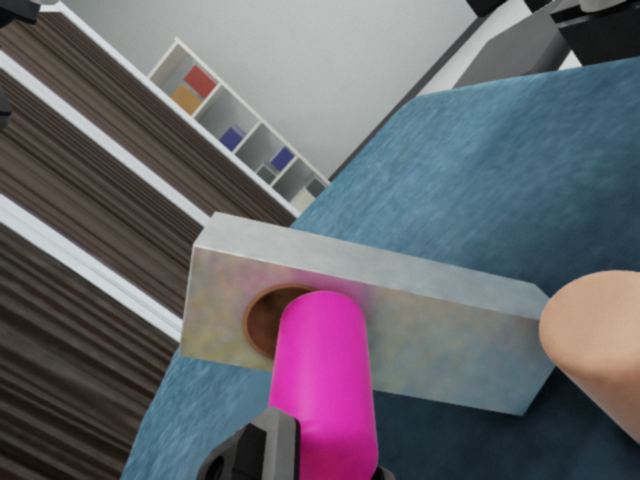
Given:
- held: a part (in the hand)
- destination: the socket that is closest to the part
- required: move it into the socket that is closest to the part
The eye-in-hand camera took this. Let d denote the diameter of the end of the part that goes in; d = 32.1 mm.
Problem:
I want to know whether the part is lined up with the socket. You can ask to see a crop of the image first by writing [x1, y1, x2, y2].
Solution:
[120, 150, 450, 480]
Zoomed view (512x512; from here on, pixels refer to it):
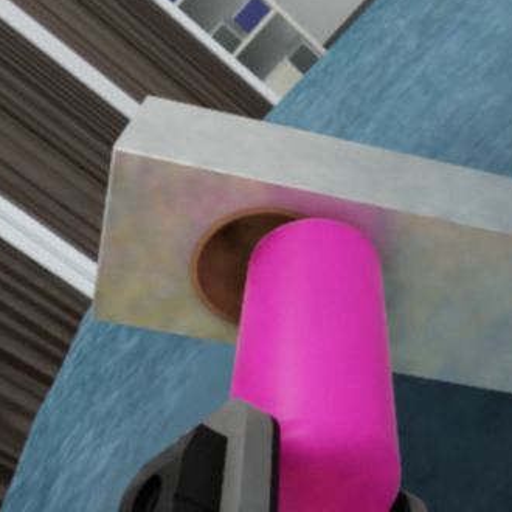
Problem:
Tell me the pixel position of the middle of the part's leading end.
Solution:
(314, 272)
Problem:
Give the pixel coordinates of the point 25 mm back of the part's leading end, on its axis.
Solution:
(317, 356)
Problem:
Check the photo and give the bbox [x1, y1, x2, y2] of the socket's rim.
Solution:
[197, 213, 334, 324]
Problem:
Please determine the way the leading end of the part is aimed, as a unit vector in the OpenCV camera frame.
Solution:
[-0.01, -0.47, 0.88]
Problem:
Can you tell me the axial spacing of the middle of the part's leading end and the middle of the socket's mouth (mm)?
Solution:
1.8 mm
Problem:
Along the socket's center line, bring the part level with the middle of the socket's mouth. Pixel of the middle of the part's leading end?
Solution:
(314, 267)
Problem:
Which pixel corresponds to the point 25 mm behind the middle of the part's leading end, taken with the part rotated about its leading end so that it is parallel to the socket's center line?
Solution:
(318, 349)
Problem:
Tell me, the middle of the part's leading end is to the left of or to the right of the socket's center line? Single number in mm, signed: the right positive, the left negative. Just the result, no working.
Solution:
11.7
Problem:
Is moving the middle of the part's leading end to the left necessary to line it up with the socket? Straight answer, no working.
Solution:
yes
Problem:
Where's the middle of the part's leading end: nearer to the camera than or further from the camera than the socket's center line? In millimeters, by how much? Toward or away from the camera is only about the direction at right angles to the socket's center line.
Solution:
nearer, 1.3 mm
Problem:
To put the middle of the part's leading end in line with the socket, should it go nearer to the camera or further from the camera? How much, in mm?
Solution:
further, 1.3 mm
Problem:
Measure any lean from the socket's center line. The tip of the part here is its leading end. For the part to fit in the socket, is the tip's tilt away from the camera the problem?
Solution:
No
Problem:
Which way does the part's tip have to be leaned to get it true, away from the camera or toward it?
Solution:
Away
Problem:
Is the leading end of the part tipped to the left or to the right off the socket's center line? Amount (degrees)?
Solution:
right, 1°
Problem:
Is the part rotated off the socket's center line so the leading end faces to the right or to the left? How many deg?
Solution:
right, 1°
